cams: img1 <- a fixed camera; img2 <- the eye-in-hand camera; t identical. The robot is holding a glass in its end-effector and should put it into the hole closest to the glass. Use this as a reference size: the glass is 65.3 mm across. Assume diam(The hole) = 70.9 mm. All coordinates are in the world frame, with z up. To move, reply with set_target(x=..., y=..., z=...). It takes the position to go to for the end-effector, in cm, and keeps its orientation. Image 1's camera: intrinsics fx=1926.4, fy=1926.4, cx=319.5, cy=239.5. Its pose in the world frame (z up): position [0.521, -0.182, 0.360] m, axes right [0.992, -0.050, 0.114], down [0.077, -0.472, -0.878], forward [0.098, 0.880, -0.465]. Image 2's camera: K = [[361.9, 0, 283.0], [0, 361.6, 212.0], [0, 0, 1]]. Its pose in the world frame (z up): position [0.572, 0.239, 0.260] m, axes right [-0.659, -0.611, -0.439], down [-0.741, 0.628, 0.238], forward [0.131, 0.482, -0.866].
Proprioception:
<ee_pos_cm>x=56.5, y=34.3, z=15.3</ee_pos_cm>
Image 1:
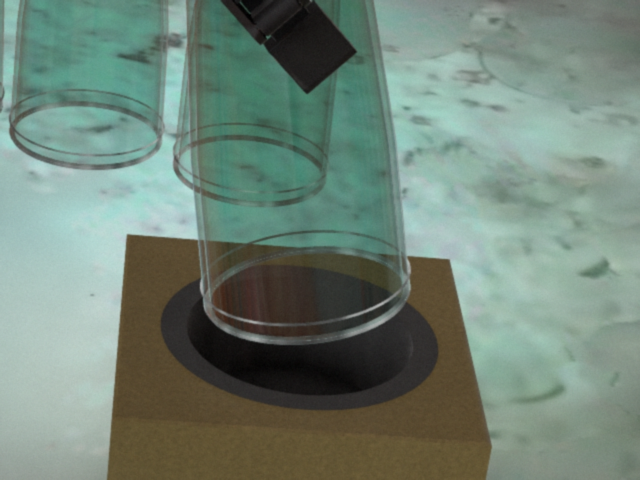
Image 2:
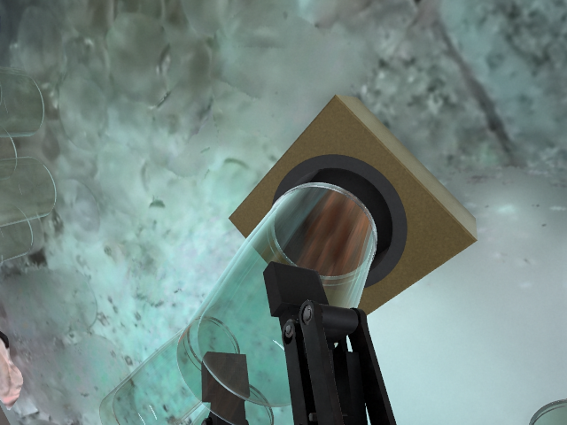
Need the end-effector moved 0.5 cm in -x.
set_target(x=56.0, y=34.3, z=15.3)
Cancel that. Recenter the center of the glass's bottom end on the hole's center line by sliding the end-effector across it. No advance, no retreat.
set_target(x=56.4, y=33.9, z=15.3)
